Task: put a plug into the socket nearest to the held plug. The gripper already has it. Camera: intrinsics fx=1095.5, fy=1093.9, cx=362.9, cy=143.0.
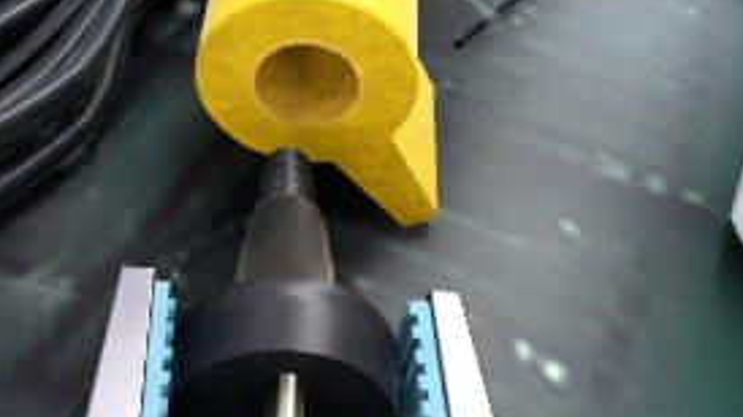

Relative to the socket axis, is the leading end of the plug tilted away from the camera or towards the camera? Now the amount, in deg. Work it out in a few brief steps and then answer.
If it were straight, the plug would be seen about 45° from end-on
It's seen about 35° from end-on
Its tail end leans 45 - 35 = 10° towards the camera, so its leading end points away from the camera
Answer: away, 10°
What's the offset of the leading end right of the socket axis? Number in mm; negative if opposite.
-2.1
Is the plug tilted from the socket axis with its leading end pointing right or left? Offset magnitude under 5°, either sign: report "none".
none
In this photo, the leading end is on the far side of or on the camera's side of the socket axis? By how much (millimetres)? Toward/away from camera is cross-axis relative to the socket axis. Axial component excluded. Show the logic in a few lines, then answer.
Leading end at [287, 156], socket at [306, 84]
Gap along the axis ≈ 6.9 mm
Pushed straight in, it lands at [290, 130]
Its miss has a component of 47.4 px away from the camera
Scale that way ≈ 4.0 px/mm
Offset = 47.4 / 4.0 = 11.8 mm
Answer: far side, 11.8 mm
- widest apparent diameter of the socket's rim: 105 px
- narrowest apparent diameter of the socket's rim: 79 px
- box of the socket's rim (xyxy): [254, 44, 358, 122]
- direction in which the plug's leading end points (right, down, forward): [-0.04, -0.57, 0.82]
